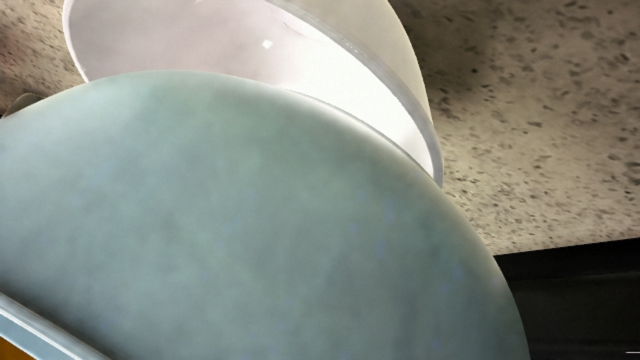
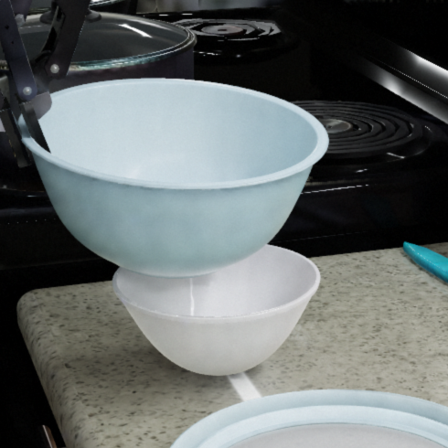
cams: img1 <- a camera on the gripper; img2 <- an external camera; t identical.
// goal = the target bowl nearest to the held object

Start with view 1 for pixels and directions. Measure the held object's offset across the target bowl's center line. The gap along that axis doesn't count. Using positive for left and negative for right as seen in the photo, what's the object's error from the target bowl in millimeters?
-31.0 mm
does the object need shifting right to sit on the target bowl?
no
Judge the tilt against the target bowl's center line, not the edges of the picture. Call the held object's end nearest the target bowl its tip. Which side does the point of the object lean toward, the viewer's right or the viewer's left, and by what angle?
The viewer's right, 6°
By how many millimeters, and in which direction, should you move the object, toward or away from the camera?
13.3 mm away from the camera
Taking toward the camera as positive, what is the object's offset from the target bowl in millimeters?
13.3 mm
